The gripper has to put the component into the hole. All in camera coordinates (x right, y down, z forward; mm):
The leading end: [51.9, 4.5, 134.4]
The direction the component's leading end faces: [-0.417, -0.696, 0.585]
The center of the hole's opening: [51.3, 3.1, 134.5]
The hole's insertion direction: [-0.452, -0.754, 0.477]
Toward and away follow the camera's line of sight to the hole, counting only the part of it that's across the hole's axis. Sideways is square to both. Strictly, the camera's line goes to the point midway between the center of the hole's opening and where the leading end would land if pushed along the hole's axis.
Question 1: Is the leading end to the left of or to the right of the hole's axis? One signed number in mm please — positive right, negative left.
0
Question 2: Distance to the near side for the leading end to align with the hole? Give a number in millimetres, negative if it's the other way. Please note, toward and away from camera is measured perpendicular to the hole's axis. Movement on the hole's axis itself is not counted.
1
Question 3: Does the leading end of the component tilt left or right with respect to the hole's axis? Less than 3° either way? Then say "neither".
neither
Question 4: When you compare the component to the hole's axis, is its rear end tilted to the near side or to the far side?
near side
